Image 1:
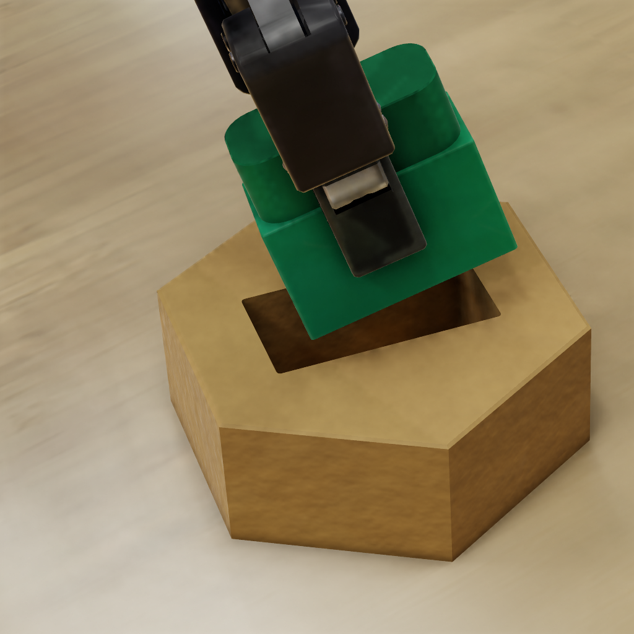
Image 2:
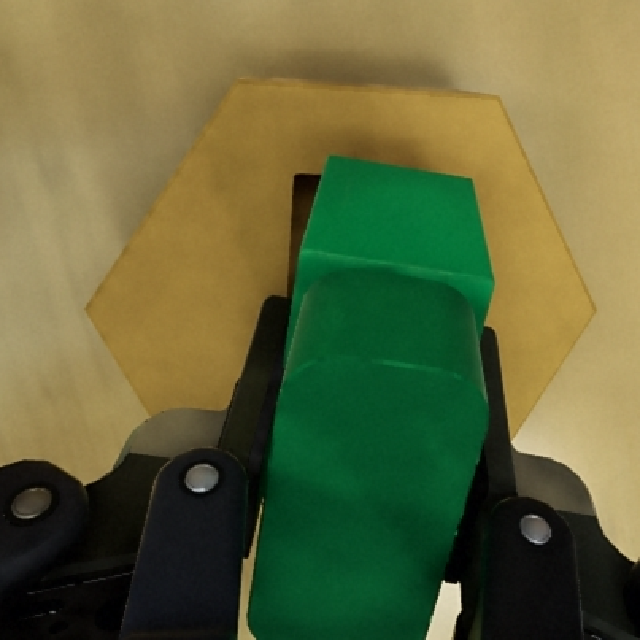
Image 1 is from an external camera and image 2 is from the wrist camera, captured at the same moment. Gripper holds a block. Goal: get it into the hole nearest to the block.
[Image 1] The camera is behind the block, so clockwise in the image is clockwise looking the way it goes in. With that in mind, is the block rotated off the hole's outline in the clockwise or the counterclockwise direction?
It's rotated off in the clockwise direction.
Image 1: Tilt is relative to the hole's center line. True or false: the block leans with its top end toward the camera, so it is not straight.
False
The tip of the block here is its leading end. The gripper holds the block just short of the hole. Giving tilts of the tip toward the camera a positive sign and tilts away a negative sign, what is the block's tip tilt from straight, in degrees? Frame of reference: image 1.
+3.5°
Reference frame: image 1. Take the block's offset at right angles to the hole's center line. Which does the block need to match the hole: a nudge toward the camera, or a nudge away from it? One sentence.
It needs a nudge toward the camera.
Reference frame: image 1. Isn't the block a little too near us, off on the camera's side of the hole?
No
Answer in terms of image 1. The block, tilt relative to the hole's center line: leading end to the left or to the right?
right
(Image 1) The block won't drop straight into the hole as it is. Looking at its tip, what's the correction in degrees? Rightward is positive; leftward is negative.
-17.6°
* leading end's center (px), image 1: [402, 266]
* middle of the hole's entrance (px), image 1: [370, 307]
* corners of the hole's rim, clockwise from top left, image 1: [240, 299], [458, 244], [502, 315], [277, 374]
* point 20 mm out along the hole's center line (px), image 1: [367, 252]
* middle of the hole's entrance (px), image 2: [358, 310]
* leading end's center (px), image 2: [376, 292]
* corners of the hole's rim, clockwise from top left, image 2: [293, 173], [438, 179], [419, 438], [279, 442]
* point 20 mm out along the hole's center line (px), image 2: [368, 344]
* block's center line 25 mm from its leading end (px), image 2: [370, 369]
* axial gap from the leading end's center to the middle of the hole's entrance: 14 mm
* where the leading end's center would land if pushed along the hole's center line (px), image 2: [369, 273]
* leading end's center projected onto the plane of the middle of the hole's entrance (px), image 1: [403, 303]
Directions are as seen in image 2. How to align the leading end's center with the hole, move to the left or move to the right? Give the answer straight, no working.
left
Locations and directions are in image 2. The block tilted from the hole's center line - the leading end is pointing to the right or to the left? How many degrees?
13.5 deg right
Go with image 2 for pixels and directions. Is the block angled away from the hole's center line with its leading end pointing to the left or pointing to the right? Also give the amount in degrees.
13.5 deg right
